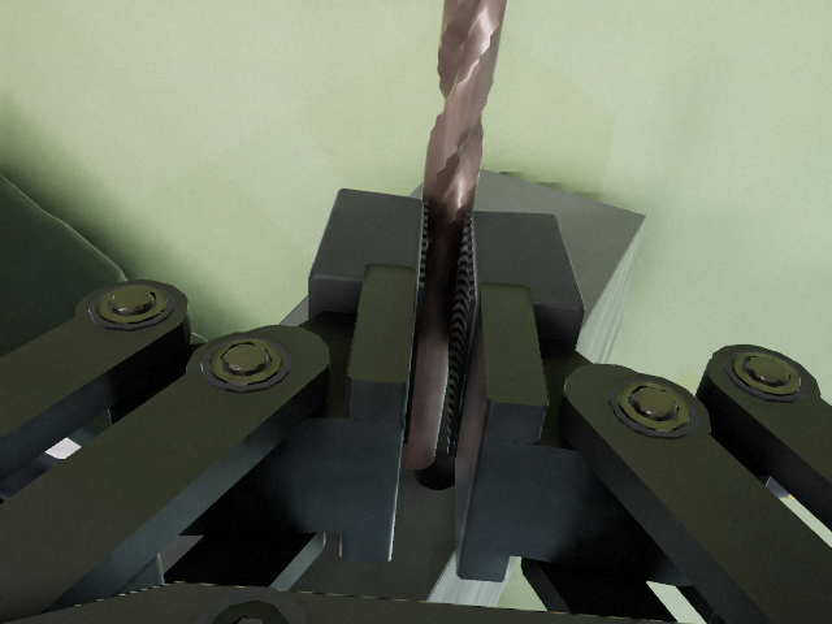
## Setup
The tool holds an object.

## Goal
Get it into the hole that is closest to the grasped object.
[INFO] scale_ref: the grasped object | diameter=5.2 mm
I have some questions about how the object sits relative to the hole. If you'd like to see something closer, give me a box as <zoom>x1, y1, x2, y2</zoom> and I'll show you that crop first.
<zoom>280, 290, 600, 610</zoom>
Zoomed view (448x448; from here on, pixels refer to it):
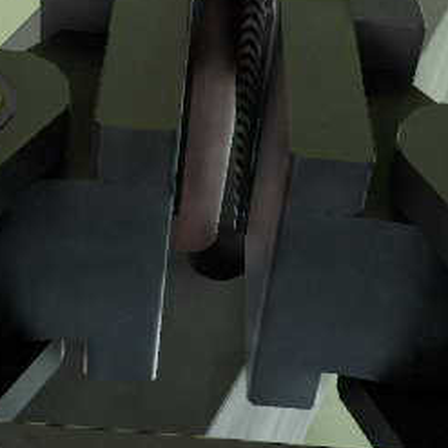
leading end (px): [187, 230]
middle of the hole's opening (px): [220, 251]
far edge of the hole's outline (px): [220, 223]
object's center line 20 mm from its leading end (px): [212, 45]
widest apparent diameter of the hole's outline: 68 px
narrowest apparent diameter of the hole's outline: 56 px
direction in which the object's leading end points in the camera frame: [-0.10, 0.82, 0.56]
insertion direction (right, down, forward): [0.00, 0.74, 0.67]
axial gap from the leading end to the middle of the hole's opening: 1.8 mm
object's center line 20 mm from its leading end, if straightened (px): [186, 66]
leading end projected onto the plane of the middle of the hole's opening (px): [187, 242]
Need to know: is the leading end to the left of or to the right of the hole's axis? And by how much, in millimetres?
left, 3.0 mm
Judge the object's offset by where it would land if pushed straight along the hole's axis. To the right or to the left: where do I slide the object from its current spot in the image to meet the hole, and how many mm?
To the right, 3.0 mm
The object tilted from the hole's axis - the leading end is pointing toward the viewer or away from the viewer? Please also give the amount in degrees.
toward, 8°
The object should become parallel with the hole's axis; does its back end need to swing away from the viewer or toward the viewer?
toward
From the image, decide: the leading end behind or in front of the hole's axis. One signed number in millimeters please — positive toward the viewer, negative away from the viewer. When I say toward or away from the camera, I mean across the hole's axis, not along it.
-0.9
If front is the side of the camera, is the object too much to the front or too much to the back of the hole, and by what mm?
Too much to the back, 0.9 mm.
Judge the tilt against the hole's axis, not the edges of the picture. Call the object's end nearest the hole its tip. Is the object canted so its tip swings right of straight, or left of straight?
Left
